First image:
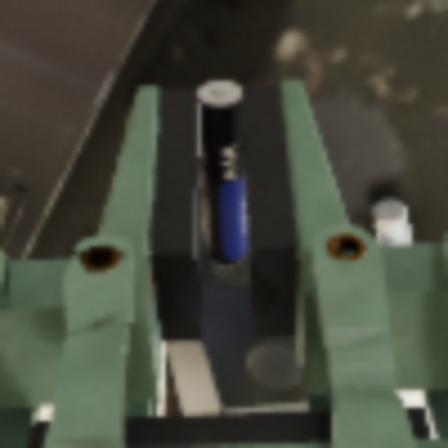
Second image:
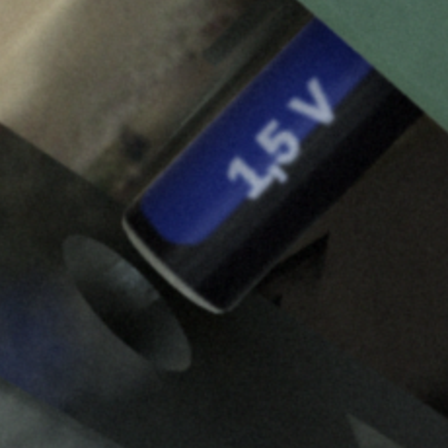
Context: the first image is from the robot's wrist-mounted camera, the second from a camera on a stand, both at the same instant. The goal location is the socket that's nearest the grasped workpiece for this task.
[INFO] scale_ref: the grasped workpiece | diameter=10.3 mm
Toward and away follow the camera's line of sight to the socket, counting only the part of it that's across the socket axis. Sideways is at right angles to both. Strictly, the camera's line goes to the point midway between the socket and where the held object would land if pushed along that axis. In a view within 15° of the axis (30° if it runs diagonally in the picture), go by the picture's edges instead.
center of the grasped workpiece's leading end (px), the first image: (227, 252)
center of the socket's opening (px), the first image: (238, 267)
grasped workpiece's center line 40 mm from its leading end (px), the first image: (220, 105)
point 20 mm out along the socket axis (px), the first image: (254, 201)
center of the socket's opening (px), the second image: (127, 302)
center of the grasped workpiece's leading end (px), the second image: (167, 270)
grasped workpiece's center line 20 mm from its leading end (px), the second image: (362, 71)
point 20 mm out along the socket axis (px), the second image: (331, 123)
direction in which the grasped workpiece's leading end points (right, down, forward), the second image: [-0.71, 0.70, 0.06]
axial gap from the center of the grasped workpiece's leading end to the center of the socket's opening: 3 mm
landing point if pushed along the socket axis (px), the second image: (141, 293)
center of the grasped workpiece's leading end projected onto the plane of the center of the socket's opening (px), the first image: (225, 261)
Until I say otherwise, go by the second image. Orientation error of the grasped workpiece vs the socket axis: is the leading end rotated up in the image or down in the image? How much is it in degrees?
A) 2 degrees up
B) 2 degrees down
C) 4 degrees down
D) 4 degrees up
C
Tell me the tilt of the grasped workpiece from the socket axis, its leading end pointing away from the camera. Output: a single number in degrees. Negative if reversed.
-11
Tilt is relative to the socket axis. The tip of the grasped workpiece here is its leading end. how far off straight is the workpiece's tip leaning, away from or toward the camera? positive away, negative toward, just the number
-11°
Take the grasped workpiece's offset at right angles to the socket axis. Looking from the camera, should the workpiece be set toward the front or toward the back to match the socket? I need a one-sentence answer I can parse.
It should be set toward the front.
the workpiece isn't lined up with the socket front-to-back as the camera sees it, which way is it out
back, away from the camera
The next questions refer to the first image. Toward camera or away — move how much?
1 mm toward the camera.
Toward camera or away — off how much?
1 mm away from the camera.
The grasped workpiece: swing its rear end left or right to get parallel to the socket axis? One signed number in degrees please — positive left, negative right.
-12
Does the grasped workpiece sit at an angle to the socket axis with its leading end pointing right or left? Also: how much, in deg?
right, 12 degrees
